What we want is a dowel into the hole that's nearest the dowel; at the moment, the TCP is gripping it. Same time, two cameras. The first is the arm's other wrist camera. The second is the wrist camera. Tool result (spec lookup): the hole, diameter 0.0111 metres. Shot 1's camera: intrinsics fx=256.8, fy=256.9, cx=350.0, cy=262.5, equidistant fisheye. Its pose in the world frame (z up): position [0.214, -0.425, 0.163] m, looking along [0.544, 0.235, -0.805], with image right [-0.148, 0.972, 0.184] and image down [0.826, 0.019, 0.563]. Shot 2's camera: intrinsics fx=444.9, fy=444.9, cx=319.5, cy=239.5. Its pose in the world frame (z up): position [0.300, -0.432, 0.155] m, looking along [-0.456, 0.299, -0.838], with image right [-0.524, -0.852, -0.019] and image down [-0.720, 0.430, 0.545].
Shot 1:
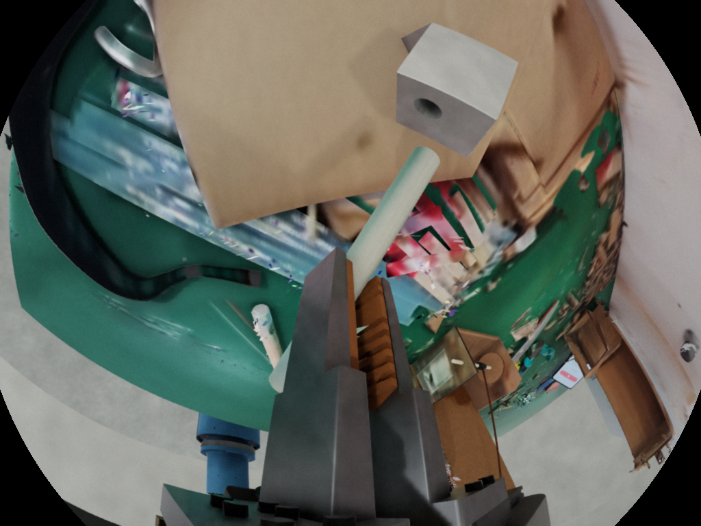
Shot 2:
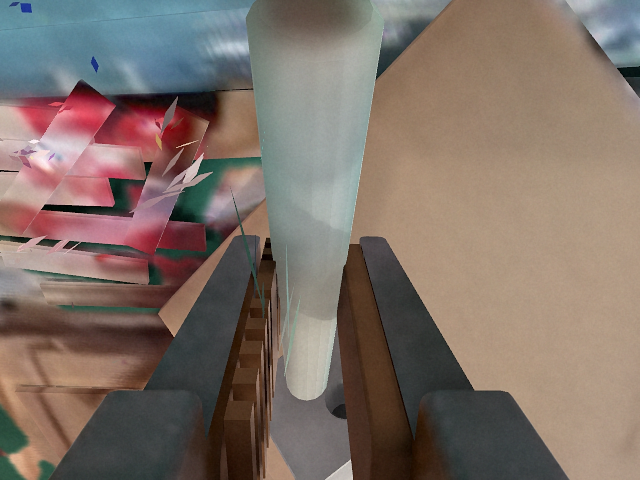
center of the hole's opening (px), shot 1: (427, 108)
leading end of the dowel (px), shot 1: (428, 154)
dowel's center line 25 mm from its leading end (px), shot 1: (394, 209)
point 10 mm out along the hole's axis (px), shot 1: (416, 128)
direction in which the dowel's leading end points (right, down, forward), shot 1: [0.54, -0.84, 0.03]
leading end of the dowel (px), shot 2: (306, 380)
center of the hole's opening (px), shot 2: (344, 398)
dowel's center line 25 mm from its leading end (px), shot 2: (307, 346)
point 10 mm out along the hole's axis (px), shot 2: (343, 385)
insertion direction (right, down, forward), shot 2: [0.08, 0.61, 0.79]
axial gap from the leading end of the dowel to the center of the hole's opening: 15.0 mm
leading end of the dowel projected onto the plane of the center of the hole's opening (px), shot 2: (312, 399)
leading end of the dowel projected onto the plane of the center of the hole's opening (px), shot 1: (444, 124)
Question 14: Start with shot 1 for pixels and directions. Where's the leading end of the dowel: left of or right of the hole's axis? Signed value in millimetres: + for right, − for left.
8.0
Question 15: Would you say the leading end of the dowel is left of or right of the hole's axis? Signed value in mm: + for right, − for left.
8.0
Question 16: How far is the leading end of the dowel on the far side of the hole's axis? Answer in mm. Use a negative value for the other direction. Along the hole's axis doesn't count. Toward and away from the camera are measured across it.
4.4
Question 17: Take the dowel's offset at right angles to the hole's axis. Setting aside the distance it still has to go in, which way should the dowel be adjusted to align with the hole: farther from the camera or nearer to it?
Nearer
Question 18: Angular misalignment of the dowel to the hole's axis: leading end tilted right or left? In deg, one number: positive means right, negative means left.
4
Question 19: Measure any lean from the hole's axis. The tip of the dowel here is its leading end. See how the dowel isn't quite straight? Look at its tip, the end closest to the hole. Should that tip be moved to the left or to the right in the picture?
Left
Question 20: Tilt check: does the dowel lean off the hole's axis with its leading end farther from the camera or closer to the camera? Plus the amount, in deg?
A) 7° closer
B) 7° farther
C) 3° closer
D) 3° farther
B
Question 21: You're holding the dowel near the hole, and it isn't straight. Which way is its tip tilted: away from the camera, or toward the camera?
away
